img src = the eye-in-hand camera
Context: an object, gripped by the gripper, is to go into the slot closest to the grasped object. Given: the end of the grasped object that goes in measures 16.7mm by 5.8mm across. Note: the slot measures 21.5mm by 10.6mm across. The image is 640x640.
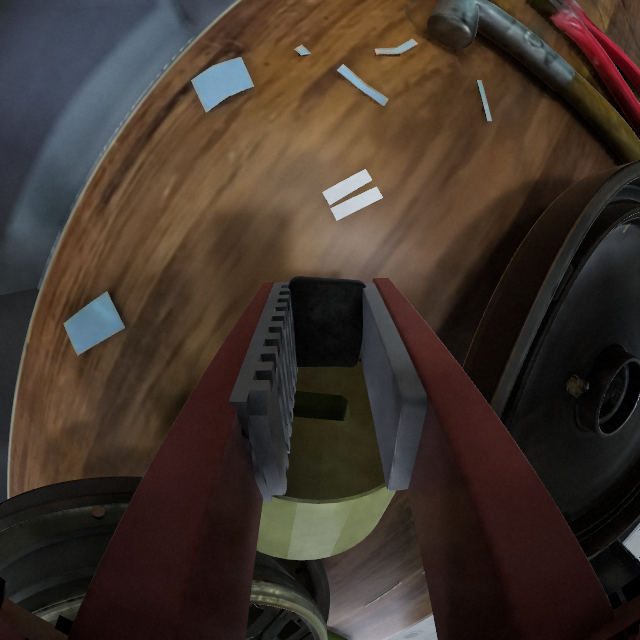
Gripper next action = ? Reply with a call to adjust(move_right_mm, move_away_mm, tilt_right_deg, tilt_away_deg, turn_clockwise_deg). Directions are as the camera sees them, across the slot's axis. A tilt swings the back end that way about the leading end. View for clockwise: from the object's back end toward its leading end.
adjust(-2.2, 1.0, 6, 1, -1)

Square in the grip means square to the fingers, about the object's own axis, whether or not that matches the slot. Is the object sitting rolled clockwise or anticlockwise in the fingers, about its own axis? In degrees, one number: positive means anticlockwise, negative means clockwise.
0

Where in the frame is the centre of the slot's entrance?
(309, 404)

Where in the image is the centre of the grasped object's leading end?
(325, 365)

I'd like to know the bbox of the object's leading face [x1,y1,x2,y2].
[292, 359, 357, 371]

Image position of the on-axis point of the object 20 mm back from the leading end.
(329, 285)

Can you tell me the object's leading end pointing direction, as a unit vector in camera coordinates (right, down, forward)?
[-0.04, 0.90, 0.43]

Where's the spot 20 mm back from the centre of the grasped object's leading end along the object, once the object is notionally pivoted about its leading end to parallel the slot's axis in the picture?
(338, 286)

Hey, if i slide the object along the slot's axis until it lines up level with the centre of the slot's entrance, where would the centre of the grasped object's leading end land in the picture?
(317, 408)
